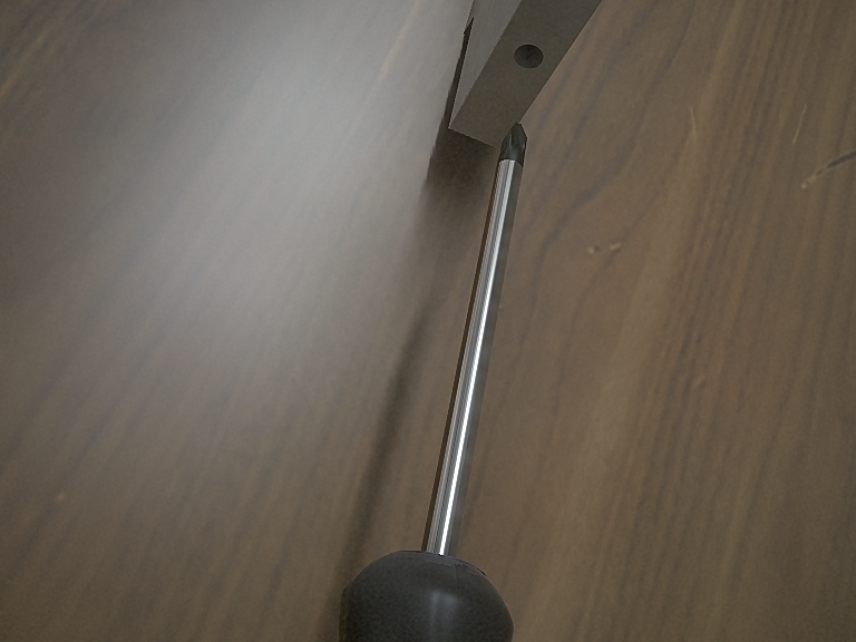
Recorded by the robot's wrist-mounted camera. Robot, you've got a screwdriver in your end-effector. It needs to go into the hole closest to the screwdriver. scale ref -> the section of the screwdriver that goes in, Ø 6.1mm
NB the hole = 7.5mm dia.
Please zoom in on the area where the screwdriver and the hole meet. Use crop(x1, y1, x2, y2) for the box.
crop(420, 10, 630, 220)
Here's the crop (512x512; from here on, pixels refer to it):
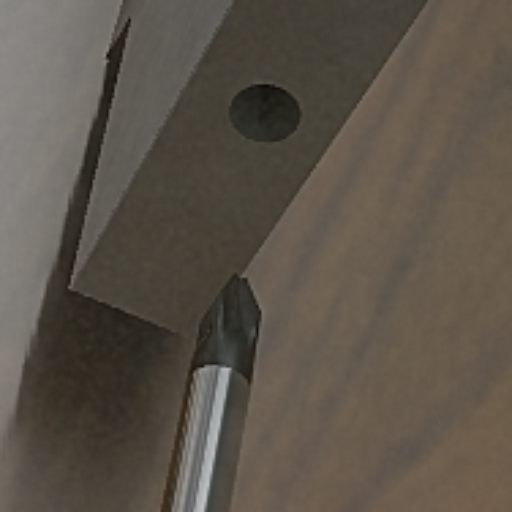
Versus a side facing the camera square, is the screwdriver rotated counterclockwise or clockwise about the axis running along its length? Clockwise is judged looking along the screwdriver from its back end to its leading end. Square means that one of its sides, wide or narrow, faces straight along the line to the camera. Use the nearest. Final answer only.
clockwise
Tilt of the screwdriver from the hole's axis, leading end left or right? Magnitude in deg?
right, 0.8 degrees
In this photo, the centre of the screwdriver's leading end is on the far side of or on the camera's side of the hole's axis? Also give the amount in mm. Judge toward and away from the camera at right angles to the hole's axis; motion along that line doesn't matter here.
camera's side, 2.4 mm
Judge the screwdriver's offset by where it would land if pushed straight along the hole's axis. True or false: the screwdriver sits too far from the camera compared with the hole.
False
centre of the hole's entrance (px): (265, 113)
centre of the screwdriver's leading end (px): (238, 280)
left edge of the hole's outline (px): (229, 108)
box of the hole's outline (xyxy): [229, 84, 301, 142]
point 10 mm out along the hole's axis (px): (253, 180)
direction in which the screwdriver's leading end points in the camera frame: [0.19, -0.84, 0.51]
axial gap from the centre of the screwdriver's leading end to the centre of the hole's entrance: 26.3 mm
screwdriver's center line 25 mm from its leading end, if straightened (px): (204, 482)
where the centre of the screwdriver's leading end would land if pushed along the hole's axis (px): (269, 95)
